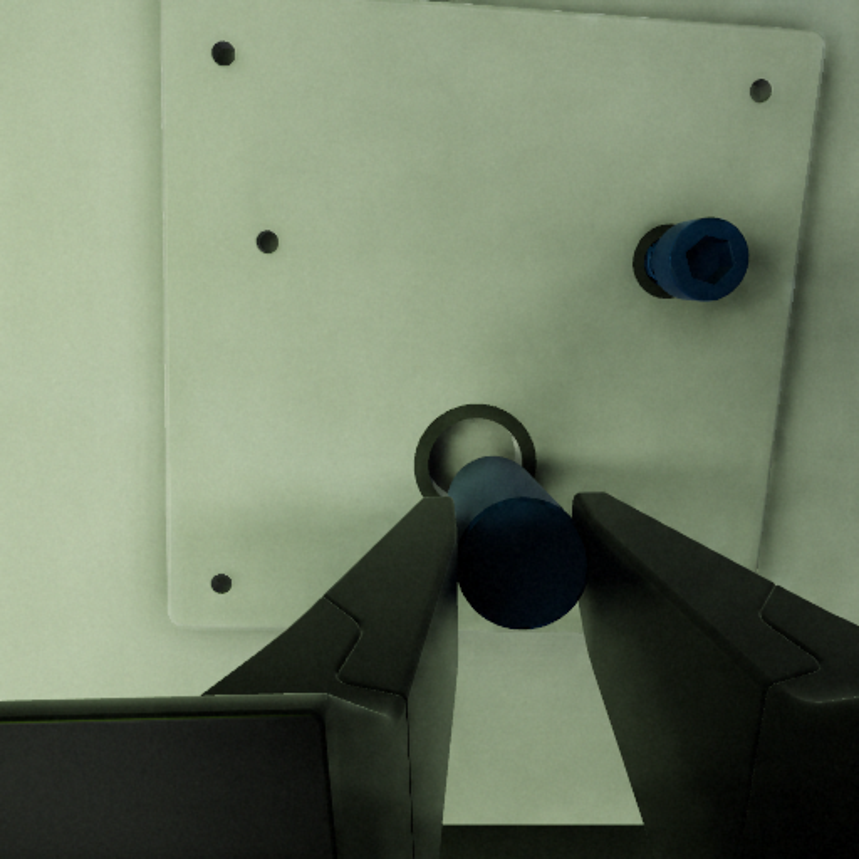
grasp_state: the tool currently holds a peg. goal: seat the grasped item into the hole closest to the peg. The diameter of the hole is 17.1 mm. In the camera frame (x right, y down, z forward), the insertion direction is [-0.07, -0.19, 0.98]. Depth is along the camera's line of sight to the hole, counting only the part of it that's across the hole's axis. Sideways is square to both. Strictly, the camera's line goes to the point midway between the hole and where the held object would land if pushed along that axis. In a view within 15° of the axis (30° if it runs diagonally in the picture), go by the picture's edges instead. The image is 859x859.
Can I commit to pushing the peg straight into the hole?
Not yet. Swing the peg's back end 8.0 degrees farther from the camera, pivoting on its leading end. Shift the peg 0.0066 m closer to the camera. Then push it straight in.
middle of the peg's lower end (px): (492, 500)
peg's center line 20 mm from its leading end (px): (502, 520)
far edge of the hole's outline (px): (496, 505)
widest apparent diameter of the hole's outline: 95 px
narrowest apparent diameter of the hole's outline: 91 px
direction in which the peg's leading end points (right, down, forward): [0.00, -0.07, 1.00]
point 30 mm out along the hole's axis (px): (500, 512)
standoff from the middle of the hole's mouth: 0.0025 m
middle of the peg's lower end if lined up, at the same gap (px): (477, 468)
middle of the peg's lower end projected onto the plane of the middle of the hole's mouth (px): (490, 496)
